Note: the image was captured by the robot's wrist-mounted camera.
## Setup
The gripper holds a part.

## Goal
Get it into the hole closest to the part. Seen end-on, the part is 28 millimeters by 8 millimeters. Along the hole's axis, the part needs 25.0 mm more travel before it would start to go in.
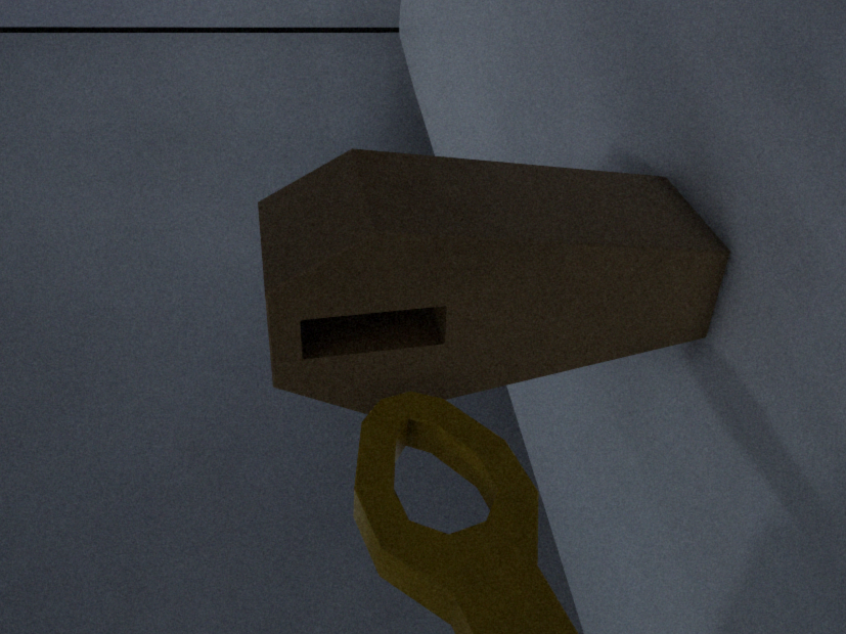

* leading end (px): (394, 409)
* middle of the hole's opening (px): (375, 332)
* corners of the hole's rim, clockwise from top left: (300, 320), (447, 305), (444, 343), (302, 359)
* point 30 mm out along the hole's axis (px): (399, 435)
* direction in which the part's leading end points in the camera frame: [-0.45, -0.57, 0.69]
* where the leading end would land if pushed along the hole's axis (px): (374, 325)
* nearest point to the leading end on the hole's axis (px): (394, 416)
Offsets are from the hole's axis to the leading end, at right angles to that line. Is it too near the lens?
Yes
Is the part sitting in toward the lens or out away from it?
in
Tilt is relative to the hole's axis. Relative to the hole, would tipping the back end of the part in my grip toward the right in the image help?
No
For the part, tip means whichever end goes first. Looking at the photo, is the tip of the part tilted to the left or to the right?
To the left.
